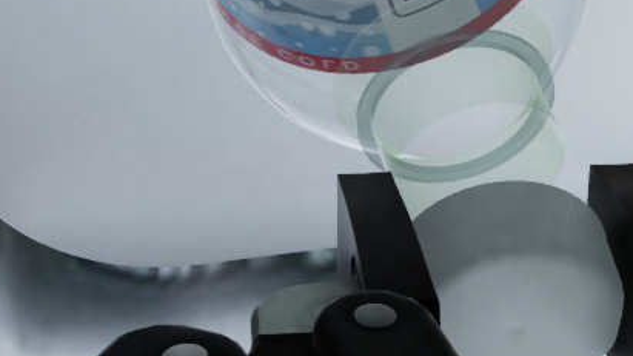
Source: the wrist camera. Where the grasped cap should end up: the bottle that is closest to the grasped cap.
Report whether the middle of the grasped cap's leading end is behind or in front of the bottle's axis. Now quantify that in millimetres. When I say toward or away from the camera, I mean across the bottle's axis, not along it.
1.8 mm behind
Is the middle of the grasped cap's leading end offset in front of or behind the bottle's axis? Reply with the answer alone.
behind
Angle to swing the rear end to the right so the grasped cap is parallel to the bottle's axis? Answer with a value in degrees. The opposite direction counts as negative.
+3.8
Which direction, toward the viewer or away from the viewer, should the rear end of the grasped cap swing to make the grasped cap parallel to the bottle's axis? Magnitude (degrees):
6.5° away
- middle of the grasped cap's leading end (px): (497, 262)
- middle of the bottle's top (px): (456, 113)
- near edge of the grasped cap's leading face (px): (469, 187)
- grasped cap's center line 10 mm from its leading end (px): (513, 322)
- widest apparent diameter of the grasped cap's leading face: 219 px
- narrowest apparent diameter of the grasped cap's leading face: 152 px
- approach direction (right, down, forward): [-0.15, -0.65, 0.74]
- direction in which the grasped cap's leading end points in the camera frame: [-0.05, -0.59, 0.81]
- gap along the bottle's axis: 25.1 mm
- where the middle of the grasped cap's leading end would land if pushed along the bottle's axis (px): (447, 126)
